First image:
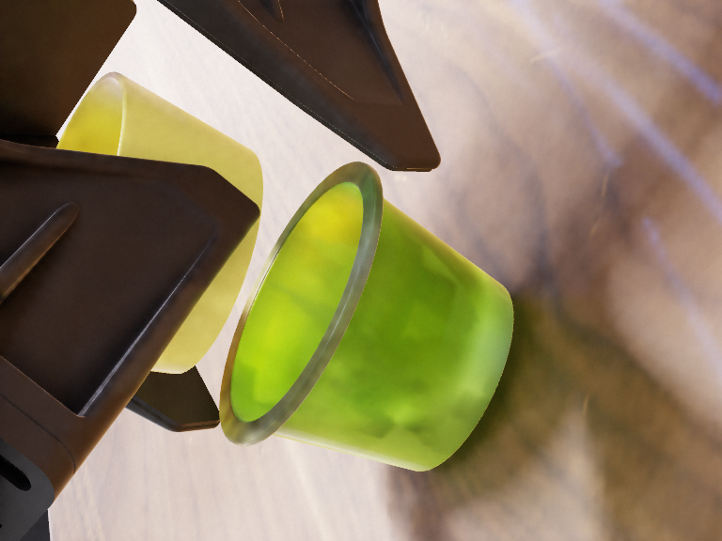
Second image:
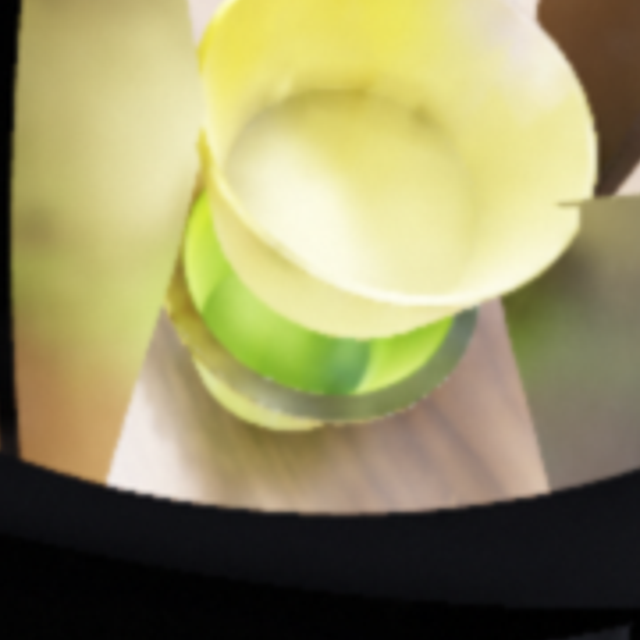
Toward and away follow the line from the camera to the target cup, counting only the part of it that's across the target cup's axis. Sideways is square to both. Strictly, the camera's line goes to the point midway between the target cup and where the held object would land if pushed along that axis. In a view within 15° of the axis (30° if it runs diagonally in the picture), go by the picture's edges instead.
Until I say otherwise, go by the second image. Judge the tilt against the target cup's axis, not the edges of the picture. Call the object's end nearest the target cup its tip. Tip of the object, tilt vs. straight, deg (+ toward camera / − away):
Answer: -7°
